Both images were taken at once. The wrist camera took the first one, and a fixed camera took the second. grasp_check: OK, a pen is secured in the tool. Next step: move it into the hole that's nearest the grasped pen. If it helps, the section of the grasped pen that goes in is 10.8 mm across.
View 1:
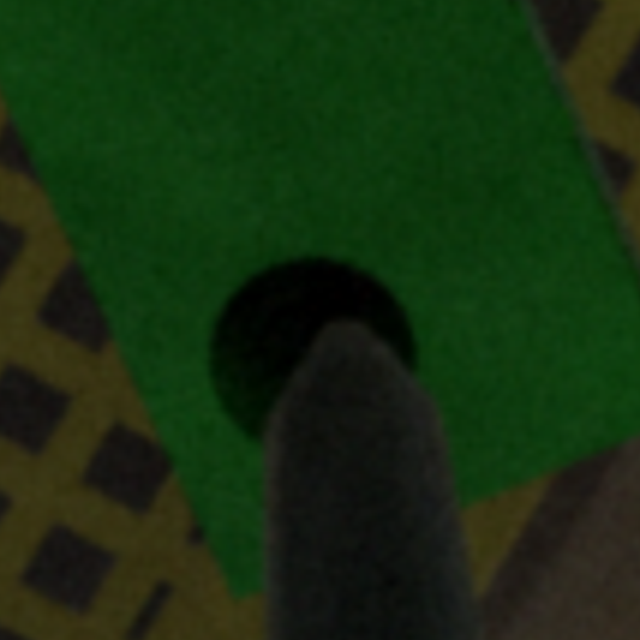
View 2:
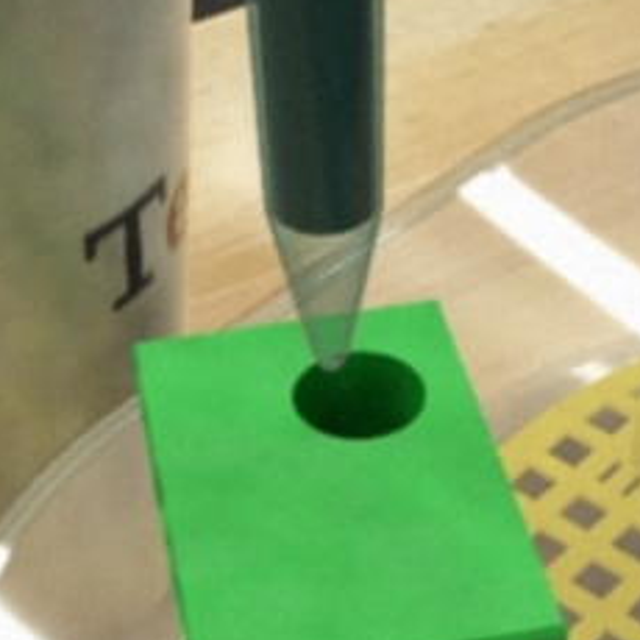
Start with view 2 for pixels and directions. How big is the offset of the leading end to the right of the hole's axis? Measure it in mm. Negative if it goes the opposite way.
-2.7
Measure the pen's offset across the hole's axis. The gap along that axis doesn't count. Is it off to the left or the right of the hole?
left
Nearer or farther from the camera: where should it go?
farther
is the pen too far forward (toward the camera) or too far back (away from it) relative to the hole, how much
too far forward, 2.9 mm
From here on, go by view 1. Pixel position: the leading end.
[346, 340]
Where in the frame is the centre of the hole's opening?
[312, 358]
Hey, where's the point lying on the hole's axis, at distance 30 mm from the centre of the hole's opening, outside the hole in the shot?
[325, 533]
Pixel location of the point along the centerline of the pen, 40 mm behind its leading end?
[368, 595]
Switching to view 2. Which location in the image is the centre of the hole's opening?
[359, 394]
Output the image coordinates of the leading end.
[330, 364]
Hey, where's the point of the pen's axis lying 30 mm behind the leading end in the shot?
[319, 81]
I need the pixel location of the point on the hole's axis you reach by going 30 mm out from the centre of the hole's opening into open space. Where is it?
[351, 131]
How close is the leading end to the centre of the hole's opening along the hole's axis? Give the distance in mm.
6.5 mm
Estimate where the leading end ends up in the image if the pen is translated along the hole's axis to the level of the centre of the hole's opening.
[333, 414]
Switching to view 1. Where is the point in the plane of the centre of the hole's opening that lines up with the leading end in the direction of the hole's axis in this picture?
[342, 307]
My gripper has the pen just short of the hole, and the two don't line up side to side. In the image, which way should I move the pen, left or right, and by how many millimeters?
Left, 2.2 mm
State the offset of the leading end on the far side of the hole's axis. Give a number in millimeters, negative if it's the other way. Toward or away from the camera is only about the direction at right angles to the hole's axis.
-3.3
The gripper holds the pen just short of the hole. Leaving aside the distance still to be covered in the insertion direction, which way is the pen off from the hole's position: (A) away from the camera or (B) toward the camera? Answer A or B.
B
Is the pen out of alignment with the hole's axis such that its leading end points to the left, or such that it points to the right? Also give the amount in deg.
0°
